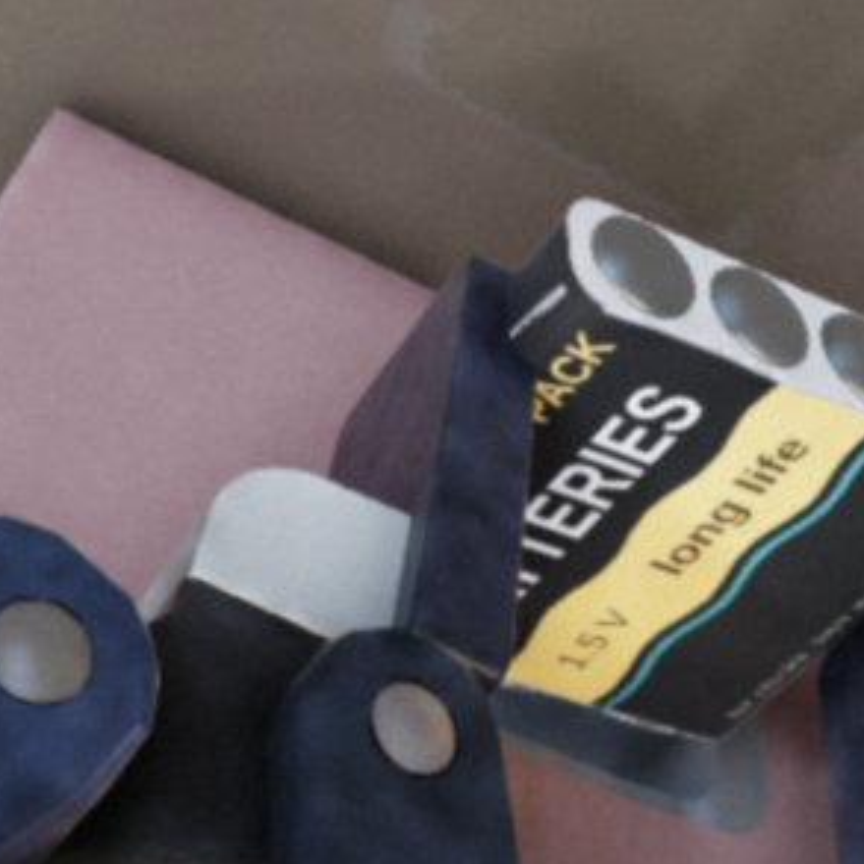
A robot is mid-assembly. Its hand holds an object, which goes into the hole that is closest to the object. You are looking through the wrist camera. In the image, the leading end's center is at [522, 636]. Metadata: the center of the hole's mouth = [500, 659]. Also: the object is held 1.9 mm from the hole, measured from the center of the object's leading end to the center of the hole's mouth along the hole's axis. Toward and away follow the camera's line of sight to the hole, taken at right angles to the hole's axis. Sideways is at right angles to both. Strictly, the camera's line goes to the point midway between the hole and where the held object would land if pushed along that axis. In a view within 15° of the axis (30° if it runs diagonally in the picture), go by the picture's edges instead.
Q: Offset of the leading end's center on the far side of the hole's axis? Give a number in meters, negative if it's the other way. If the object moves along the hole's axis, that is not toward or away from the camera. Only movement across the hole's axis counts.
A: 0.002
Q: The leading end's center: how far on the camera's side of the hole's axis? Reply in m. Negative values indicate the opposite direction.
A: -0.002
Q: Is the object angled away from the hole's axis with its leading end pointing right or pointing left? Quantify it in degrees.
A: Left, 1 degree
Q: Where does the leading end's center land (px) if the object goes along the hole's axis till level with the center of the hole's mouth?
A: [511, 648]
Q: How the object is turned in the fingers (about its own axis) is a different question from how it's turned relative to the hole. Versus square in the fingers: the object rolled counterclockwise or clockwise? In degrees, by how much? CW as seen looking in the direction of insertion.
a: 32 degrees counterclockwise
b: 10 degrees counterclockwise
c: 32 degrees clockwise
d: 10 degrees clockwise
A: b
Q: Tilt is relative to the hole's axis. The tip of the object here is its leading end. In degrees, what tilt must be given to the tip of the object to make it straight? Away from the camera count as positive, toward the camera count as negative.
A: +2°
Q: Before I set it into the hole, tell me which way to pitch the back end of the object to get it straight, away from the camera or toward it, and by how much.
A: Toward the camera by 2°
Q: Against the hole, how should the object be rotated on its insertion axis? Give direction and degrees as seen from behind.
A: Clockwise 8°
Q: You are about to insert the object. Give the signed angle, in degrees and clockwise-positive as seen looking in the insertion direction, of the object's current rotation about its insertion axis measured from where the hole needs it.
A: -8°
